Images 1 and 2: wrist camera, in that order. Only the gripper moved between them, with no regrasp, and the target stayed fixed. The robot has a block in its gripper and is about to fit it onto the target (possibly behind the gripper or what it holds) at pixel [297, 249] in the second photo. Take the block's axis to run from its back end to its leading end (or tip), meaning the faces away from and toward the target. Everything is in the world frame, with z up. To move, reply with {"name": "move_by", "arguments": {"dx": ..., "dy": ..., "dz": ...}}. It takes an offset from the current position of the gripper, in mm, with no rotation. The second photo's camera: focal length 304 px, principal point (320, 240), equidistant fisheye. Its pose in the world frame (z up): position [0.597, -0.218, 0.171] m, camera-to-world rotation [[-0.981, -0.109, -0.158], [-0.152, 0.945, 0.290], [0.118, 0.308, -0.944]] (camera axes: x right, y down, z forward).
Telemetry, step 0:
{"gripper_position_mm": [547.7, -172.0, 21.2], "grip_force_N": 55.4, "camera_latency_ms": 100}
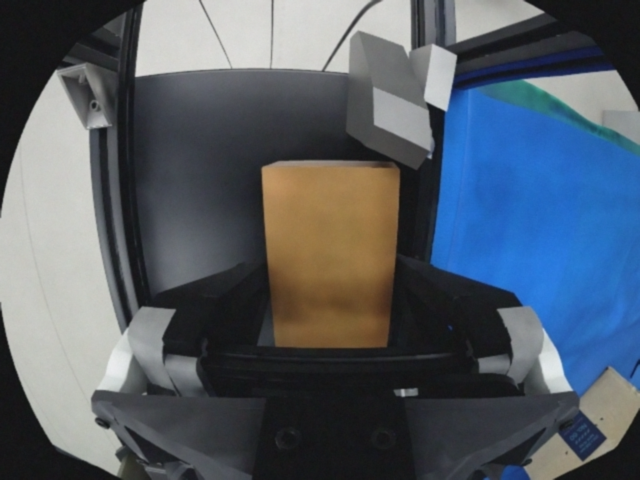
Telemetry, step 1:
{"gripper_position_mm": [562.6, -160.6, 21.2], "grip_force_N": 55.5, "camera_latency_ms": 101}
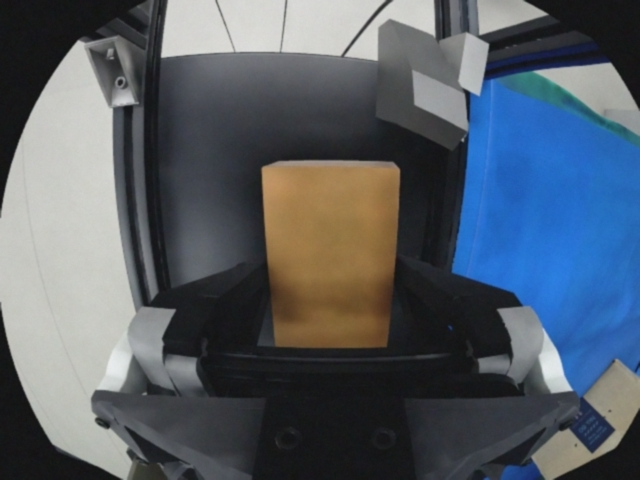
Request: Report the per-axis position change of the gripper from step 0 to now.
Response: [14.9, 11.4, 0.0]

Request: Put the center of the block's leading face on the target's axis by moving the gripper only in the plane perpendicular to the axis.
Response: {"name": "move_by", "arguments": {"dx": 21.1, "dy": 2.9, "dz": 0.0}}

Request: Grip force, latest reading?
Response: 55.5 N
